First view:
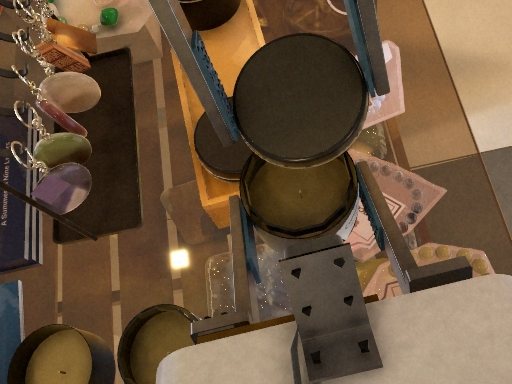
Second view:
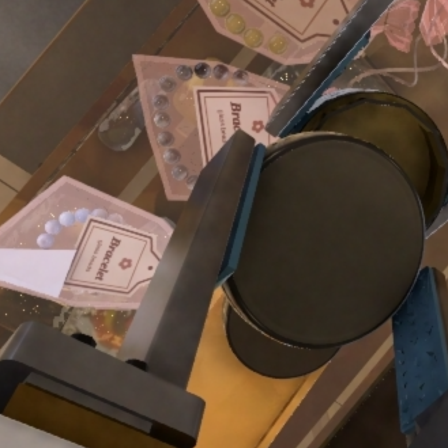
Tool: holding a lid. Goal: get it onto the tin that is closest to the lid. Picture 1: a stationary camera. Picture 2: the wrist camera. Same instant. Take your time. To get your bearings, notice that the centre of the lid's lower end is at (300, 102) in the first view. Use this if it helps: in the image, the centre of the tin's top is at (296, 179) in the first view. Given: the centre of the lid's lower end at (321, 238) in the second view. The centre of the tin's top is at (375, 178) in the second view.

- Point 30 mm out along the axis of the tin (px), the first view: (289, 153)
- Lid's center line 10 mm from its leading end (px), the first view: (297, 95)
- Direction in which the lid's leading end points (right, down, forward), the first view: [0.23, 0.17, 0.96]
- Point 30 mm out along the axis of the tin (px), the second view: (398, 193)
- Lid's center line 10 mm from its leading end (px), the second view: (332, 243)
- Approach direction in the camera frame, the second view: [-0.24, -0.20, 0.95]
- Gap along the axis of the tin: 30.0 mm
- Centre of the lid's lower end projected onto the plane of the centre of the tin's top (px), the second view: (307, 216)
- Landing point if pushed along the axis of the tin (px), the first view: (306, 132)
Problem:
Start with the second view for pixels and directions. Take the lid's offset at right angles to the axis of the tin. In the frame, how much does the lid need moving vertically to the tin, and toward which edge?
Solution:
13.1 mm, toward the top edge
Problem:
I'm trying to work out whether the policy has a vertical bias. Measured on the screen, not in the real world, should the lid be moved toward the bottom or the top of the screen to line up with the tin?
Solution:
Top
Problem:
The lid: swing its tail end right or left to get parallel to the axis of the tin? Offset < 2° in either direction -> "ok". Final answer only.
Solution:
Left
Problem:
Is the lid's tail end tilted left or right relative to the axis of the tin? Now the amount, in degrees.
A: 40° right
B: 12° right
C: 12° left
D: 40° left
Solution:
B
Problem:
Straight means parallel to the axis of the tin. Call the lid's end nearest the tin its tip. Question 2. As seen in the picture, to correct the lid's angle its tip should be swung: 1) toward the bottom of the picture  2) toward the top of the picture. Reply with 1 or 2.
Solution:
2
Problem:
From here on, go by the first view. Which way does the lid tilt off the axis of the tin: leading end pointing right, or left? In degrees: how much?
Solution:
Right, 5°
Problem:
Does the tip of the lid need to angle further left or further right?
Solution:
Further left
